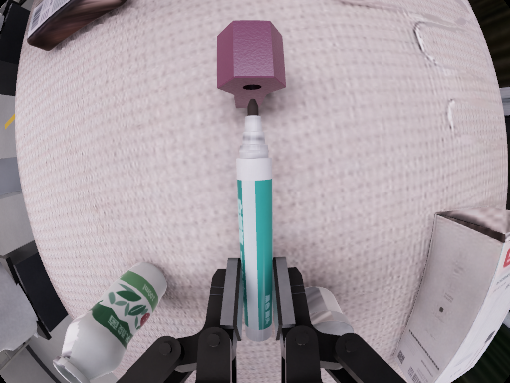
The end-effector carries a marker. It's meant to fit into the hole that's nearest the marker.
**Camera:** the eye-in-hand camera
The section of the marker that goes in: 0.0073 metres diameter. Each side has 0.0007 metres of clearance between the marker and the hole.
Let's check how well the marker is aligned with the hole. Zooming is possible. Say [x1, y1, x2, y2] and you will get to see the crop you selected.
[210, 60, 310, 160]
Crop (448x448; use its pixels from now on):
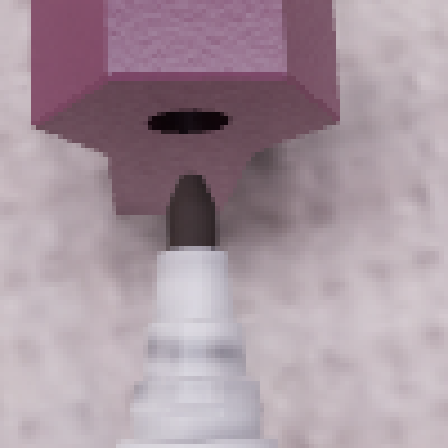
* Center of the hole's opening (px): x=187, y=122
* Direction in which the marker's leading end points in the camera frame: [-0.03, -0.99, -0.17]
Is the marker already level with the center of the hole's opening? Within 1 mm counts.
No
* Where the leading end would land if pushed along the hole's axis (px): x=188, y=115
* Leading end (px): x=190, y=174
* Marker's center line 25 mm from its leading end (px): x=197, y=422
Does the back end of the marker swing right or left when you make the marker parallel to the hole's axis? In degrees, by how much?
Right, 1 degree
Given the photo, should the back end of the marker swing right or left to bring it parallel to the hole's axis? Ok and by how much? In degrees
Right, 1 degree
